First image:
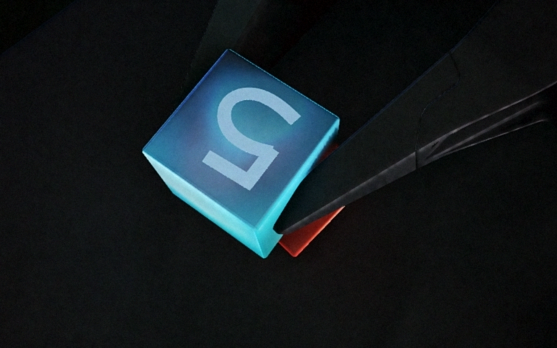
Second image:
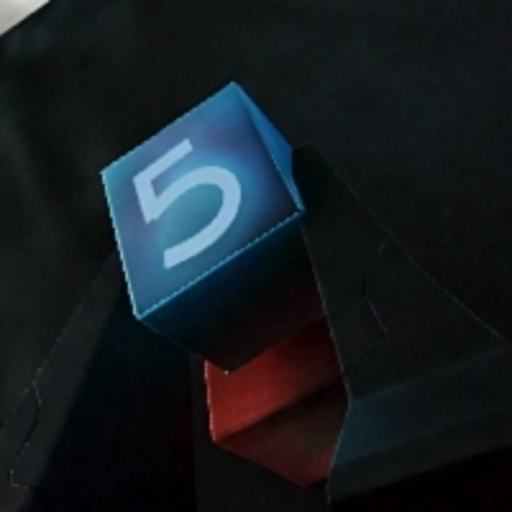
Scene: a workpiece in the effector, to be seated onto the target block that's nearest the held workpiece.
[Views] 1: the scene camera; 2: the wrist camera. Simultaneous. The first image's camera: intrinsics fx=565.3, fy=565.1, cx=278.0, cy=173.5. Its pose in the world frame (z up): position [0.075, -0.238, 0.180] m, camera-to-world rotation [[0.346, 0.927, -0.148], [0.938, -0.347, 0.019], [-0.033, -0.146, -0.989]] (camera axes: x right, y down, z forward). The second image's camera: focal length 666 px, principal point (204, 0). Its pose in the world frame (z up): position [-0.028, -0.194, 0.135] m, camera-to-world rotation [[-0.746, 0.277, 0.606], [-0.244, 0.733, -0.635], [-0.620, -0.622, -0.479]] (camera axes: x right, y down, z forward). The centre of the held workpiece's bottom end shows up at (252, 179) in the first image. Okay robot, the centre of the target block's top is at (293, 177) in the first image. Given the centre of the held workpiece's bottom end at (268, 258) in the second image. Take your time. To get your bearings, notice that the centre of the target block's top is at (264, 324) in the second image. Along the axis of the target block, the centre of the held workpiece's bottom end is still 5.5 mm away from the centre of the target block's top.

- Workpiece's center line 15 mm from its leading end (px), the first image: (247, 158)
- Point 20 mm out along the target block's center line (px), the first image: (292, 165)
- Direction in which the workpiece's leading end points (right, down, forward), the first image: [0.04, 0.33, 0.94]
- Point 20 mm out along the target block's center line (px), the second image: (197, 279)
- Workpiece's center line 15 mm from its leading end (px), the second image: (231, 225)
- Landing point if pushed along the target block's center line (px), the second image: (284, 270)
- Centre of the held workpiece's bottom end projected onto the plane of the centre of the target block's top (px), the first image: (254, 182)
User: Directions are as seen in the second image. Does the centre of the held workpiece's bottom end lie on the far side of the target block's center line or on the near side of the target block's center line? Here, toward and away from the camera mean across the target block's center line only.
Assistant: Far side
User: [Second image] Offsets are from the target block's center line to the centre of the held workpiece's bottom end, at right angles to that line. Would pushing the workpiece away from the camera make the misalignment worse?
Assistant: Yes
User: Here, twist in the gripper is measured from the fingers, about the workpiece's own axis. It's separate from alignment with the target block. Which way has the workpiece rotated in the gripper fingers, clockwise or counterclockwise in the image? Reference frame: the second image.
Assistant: Counterclockwise
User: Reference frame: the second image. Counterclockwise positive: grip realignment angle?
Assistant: -11°
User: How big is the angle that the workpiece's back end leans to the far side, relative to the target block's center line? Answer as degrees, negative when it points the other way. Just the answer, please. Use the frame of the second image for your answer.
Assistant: -10
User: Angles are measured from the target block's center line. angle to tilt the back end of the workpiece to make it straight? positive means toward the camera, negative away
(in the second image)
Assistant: -10°
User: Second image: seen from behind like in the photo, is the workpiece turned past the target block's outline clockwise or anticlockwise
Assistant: anticlockwise
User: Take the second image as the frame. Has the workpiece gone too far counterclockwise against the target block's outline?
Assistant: Yes
